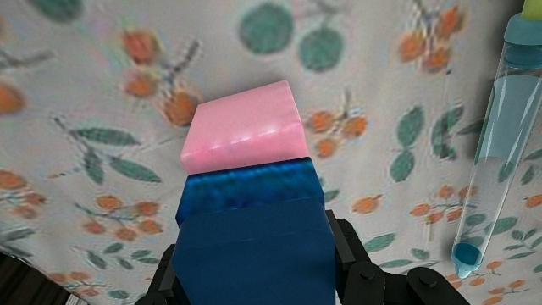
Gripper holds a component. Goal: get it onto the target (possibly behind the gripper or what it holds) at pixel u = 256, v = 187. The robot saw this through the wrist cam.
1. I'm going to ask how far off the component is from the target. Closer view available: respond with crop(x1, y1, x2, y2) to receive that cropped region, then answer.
crop(70, 15, 360, 305)
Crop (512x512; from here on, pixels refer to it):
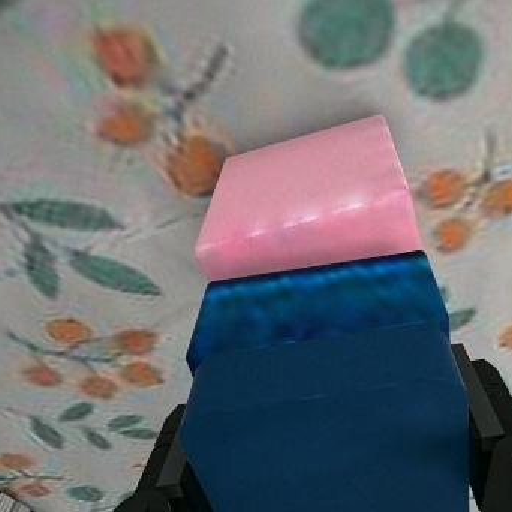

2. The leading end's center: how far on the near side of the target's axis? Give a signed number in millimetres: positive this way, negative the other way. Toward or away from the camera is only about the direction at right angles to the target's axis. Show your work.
Leading end at (332, 344), target at (329, 305)
Gap along the axis ≈ 15.1 mm
Pushed straight on, it lands at (331, 311)
Its miss has a component of 6.7 px to the far side
Scale that way ≈ 2.13 px/mm
Offset = 6.7 / 2.13 = 3.1 mm
Answer: -3.1

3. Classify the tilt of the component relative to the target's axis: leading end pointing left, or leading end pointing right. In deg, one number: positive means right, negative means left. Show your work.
Leading end at (332, 344)
30 mm back along its center line: (337, 420)
If it were straight, that would be at (336, 426)
The difference has a component of 1.4 px right
At about 3.7 px/mm, that's 1.4 / 3.7 = 0.4 mm
Its rear end leans asin(0.4 / 30) = 1° that way, so its leading end points left
Answer: -1

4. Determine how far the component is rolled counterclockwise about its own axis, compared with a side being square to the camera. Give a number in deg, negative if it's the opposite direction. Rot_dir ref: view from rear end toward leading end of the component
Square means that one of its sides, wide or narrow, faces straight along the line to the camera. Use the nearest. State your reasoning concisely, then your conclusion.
Across its leading end, its midline runs from (234, 359) to (430, 328)
Square to the camera, that would run from (232, 351) to (430, 336)
So it's rolled about 6° counterclockwise
Answer: 6

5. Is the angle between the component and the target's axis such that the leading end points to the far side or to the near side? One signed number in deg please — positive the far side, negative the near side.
5

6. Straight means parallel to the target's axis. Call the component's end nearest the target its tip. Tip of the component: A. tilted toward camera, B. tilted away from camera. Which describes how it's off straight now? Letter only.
B

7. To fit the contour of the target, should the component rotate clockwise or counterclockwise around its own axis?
counterclockwise

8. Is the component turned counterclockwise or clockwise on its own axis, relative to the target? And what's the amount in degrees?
clockwise, 8 degrees
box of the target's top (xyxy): [187, 193, 445, 389]
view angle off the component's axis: 42 degrees
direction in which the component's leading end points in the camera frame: [-0.08, -0.50, 0.86]
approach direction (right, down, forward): [-0.07, -0.58, 0.81]
